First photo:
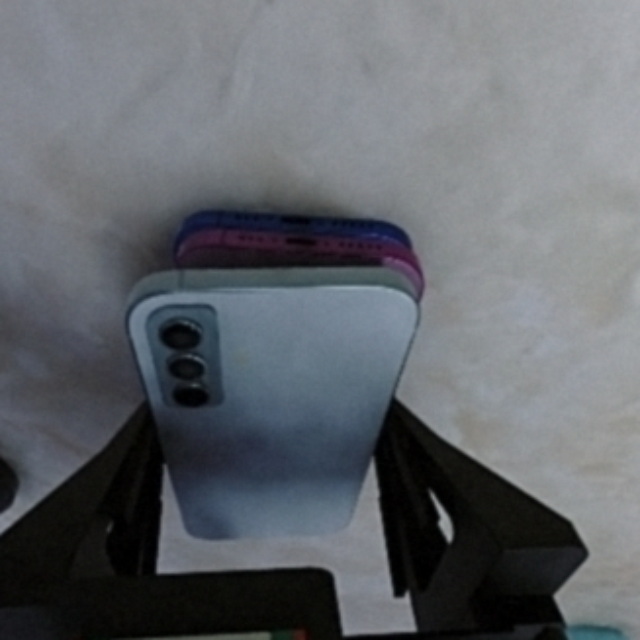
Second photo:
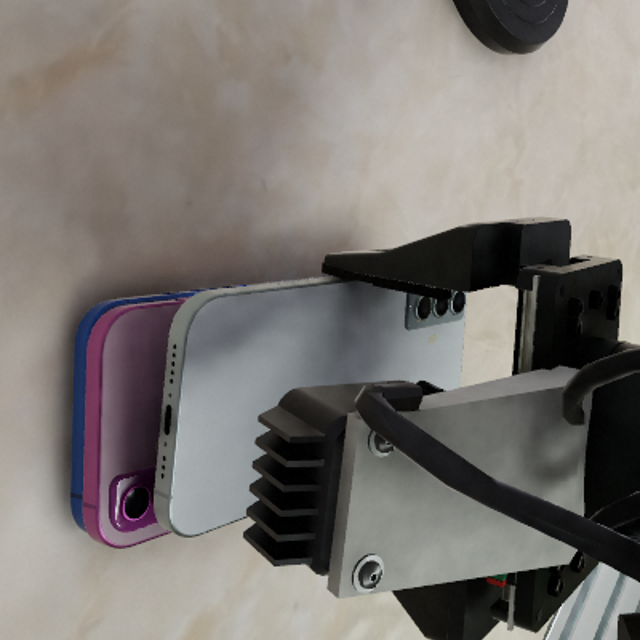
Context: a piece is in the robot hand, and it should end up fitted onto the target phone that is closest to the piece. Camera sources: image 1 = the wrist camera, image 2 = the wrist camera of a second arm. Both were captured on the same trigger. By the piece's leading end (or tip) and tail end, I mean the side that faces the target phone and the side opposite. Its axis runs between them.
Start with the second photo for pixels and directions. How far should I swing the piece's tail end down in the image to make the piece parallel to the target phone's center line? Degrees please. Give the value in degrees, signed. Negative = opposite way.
-7

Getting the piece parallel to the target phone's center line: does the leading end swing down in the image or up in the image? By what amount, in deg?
Down, 7°

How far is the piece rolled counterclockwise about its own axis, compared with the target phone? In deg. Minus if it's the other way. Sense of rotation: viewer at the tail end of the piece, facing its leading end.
0

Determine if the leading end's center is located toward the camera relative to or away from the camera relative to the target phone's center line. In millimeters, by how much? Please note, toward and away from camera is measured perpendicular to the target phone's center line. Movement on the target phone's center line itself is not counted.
Away, 6 mm

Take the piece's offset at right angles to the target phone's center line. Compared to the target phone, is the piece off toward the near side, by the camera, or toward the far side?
Toward the far side, 6 mm.
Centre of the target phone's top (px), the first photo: (287, 409)
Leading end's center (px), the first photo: (269, 436)
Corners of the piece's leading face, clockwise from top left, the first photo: (118, 268), (425, 263), (343, 519), (188, 525)
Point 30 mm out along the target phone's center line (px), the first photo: (281, 481)
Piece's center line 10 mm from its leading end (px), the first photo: (270, 461)
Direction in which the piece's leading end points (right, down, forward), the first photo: [-0.05, -0.77, 0.64]
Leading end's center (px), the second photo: (329, 376)
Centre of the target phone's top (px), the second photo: (279, 391)
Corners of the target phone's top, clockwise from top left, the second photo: (100, 310), (404, 275), (409, 450), (95, 562)
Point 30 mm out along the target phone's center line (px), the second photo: (341, 399)
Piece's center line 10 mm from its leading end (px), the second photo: (350, 382)
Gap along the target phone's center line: 17 mm
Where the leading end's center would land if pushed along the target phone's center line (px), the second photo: (294, 372)
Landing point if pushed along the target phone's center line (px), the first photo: (273, 396)
